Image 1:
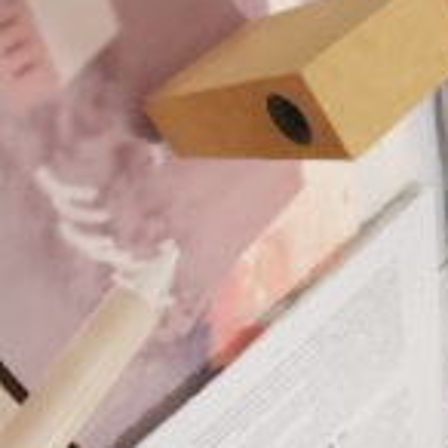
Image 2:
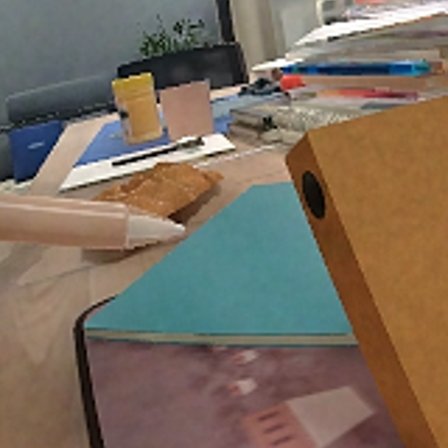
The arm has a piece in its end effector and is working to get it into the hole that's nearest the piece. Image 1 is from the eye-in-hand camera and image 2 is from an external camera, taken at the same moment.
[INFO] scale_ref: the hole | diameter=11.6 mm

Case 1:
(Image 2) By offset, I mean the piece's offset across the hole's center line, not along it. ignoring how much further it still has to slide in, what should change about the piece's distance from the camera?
make it farther

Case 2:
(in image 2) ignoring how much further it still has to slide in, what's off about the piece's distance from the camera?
it's too close

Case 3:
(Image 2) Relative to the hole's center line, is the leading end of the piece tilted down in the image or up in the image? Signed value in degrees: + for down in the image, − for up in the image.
19

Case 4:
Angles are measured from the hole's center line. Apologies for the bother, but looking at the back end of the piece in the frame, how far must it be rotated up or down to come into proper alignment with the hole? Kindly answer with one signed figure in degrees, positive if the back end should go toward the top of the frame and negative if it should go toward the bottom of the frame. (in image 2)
-19°

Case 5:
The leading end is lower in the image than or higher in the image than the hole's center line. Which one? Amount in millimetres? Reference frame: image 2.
Higher, 2 mm

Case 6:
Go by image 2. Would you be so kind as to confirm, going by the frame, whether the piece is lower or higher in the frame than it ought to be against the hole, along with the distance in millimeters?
Higher, 2 mm

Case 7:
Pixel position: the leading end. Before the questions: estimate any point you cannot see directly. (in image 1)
[175, 250]

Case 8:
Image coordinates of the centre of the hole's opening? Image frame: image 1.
[288, 120]

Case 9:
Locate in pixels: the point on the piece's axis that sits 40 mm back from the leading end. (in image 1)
[49, 419]

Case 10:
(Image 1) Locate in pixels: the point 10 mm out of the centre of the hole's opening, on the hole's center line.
[254, 148]

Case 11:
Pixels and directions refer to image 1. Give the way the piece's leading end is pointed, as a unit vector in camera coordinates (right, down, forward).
[0.52, -0.72, 0.47]

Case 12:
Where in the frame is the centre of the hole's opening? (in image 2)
[313, 195]

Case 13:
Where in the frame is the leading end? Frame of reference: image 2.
[184, 229]

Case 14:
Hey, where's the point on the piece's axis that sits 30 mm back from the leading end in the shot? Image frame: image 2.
[53, 221]

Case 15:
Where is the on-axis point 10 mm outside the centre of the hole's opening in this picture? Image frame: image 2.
[278, 207]

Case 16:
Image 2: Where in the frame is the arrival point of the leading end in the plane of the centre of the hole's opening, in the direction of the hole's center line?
[319, 187]

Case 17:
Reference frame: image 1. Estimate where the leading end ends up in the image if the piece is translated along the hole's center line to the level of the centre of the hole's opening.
[304, 141]

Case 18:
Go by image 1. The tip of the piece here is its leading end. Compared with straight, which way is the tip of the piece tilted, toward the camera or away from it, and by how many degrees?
Away from the camera, 16°

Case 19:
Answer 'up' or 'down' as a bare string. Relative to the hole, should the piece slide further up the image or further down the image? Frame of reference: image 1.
up

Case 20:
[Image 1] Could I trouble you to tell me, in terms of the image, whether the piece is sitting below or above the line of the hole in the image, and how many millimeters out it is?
Below, 5 mm
